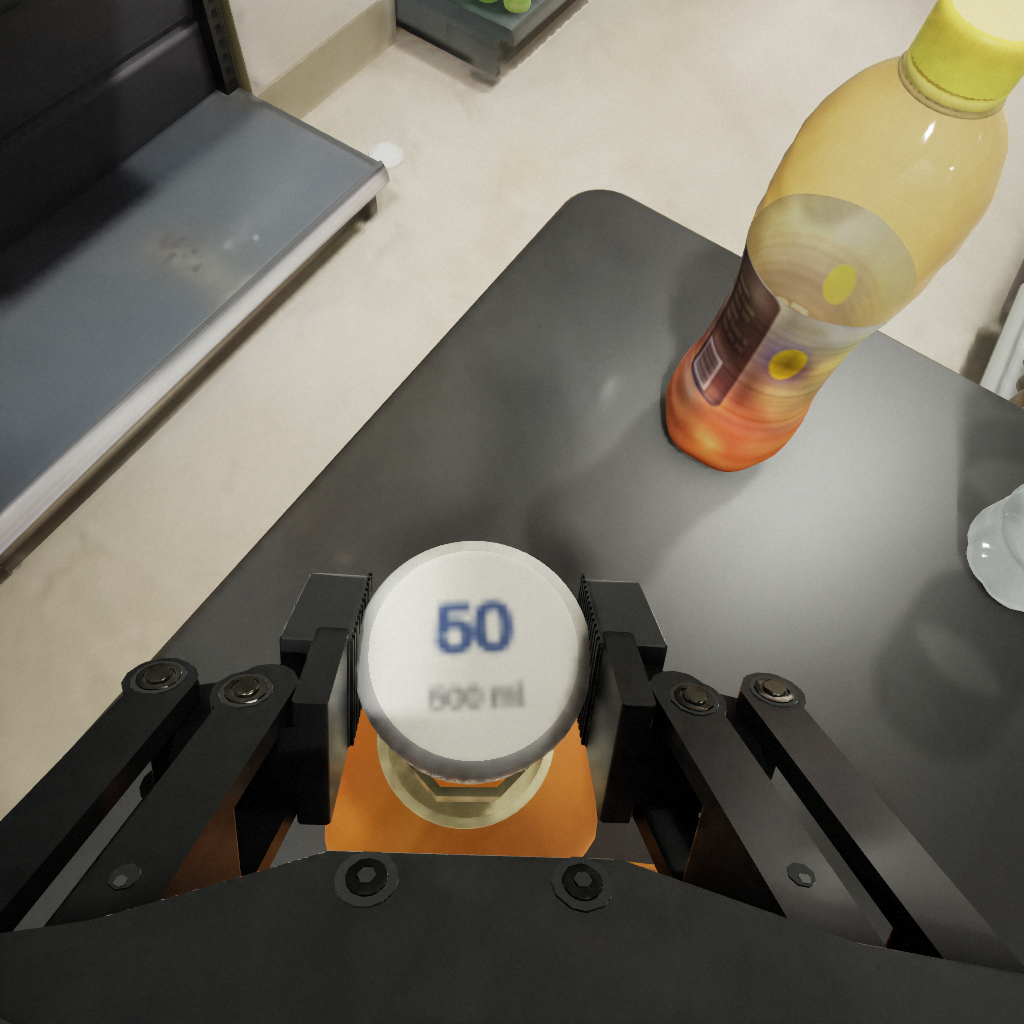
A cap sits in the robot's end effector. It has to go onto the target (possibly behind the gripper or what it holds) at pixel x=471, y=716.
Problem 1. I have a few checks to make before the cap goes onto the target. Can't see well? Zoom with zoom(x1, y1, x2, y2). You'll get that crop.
zoom(250, 530, 640, 920)
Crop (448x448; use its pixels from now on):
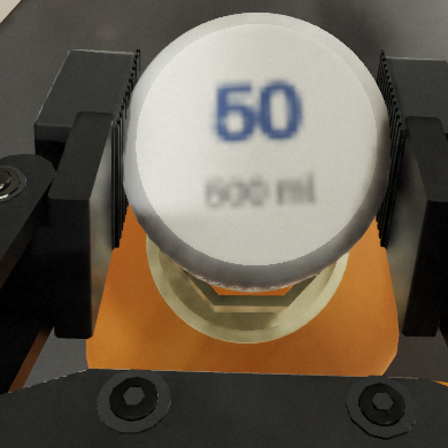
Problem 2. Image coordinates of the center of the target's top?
[254, 214]
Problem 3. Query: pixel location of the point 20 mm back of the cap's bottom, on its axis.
[257, 139]
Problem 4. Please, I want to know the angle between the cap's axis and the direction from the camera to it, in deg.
9 degrees
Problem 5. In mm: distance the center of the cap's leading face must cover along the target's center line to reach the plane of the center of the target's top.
Hard to tell from nearly end-on: probably 5 to 19 mm. A look from the side would help.
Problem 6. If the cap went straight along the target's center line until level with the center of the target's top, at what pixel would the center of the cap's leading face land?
[252, 178]
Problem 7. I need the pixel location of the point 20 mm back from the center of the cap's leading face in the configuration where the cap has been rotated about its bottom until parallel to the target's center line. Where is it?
[262, 130]
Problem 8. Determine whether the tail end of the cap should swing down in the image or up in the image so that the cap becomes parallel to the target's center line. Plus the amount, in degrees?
up, 3 degrees
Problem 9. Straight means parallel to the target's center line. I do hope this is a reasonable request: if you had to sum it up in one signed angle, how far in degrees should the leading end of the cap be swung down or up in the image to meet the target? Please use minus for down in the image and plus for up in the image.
-3°
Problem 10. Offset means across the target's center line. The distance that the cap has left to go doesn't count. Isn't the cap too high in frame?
Yes
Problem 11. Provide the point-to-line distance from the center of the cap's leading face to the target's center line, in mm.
5.1 mm
